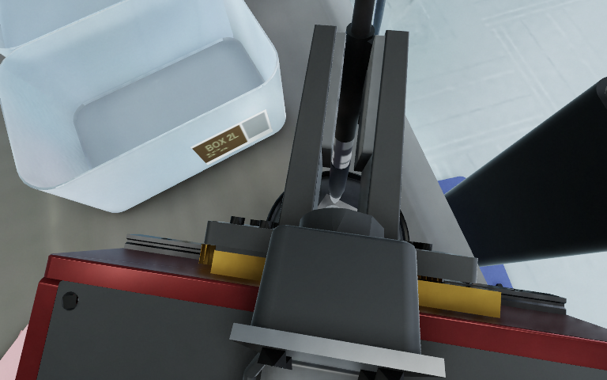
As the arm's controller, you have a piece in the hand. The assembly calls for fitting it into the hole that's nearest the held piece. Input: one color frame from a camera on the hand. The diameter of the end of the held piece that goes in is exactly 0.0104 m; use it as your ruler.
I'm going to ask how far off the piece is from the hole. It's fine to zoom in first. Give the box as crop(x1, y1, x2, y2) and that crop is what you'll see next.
crop(280, 140, 380, 240)
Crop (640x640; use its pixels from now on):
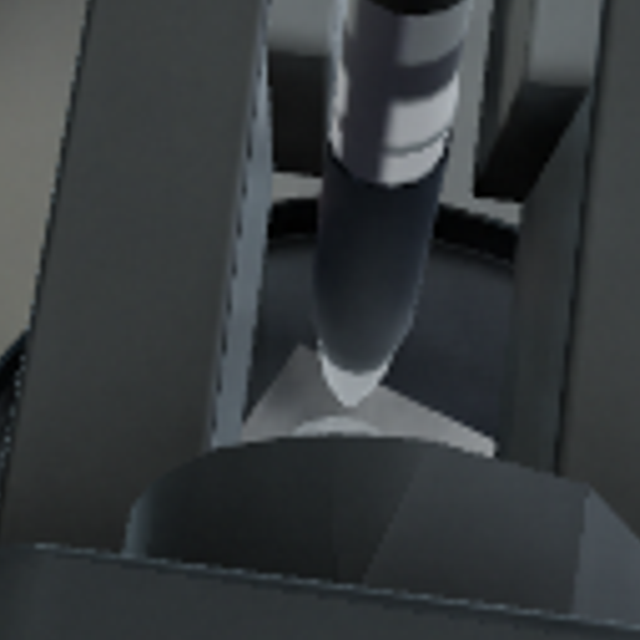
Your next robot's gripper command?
Swing the piece's tail end 7° away from the camera, pivoting on its leading end. Shift the piece 6.0 mm toward the camera. Then guide it straight in.
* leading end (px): [349, 395]
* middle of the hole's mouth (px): [339, 477]
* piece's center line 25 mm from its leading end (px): [365, 287]
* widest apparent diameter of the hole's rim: 143 px
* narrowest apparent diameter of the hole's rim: 122 px
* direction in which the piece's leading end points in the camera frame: [0.03, 0.46, 0.89]
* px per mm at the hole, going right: 9.0
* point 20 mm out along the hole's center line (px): [353, 379]
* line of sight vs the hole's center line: 30°
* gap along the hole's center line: 7.7 mm
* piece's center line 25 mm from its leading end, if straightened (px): [368, 259]
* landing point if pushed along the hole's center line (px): [343, 432]
